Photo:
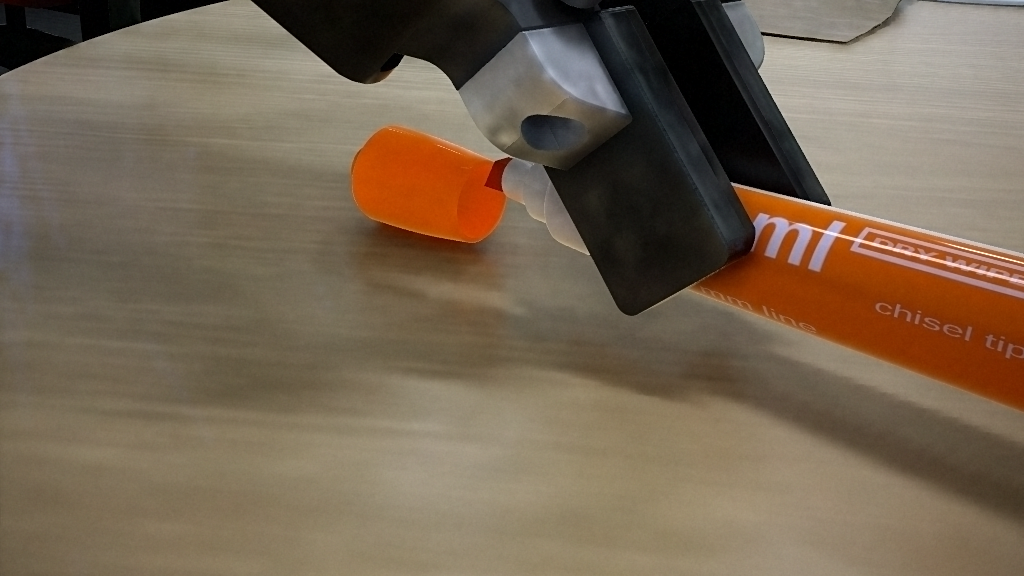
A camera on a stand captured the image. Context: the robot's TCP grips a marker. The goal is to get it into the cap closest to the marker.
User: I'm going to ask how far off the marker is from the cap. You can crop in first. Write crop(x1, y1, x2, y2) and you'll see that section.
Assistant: crop(380, 30, 630, 280)
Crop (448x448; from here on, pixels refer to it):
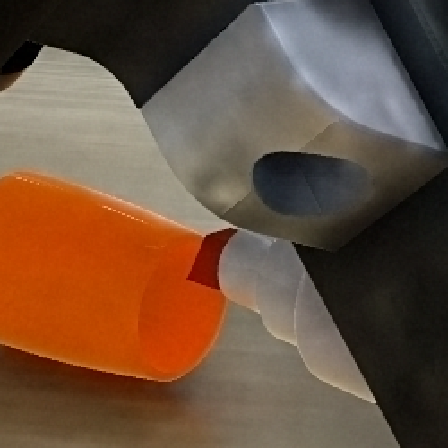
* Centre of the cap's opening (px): (181, 308)
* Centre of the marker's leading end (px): (199, 260)
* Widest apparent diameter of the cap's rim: 132 px
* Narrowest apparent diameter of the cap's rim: 80 px
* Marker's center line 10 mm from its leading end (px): (275, 284)
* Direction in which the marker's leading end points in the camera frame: [-0.72, -0.29, 0.63]
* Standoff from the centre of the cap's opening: 1.9 mm
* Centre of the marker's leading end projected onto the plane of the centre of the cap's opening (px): (184, 256)
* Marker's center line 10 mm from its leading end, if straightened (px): (281, 284)
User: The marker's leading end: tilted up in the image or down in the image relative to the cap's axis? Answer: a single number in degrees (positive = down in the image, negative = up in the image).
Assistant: -1
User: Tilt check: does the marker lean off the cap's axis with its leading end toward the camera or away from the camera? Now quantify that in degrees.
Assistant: 5 deg away
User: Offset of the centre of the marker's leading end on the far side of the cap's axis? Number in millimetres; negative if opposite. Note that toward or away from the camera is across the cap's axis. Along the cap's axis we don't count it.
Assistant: -1.9
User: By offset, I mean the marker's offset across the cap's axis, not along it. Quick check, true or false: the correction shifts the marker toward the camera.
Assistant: False
